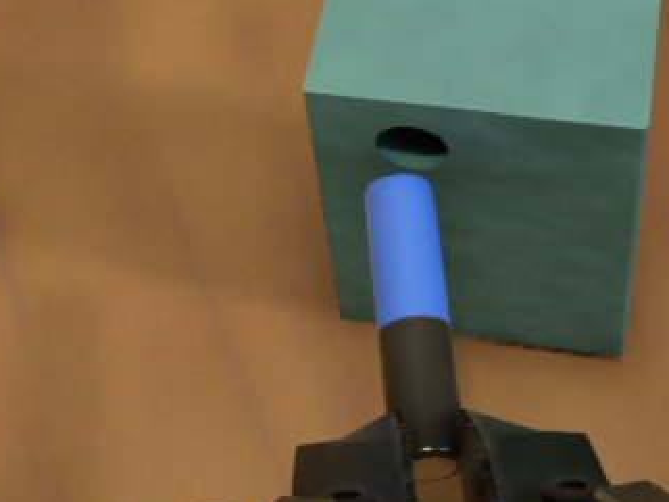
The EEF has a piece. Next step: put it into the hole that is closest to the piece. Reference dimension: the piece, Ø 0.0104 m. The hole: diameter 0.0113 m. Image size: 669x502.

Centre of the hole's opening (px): (412, 148)
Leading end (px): (397, 184)
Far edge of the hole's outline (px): (408, 167)
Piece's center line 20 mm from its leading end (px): (411, 304)
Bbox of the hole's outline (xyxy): [375, 126, 448, 168]
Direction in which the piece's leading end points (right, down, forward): [-0.09, -0.76, 0.65]
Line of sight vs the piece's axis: 59 deg
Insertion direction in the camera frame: [0.18, -0.75, 0.64]
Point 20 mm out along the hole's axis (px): (389, 264)
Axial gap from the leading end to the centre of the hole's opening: 5 mm
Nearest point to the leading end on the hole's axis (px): (406, 175)
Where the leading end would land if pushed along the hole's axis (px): (403, 157)

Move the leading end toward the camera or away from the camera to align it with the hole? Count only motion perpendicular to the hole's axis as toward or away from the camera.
Toward

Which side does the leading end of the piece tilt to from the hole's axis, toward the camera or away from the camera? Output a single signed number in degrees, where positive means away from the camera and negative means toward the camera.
2

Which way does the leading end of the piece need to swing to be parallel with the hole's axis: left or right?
Right

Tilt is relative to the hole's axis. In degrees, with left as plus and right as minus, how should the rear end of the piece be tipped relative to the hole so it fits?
+15°
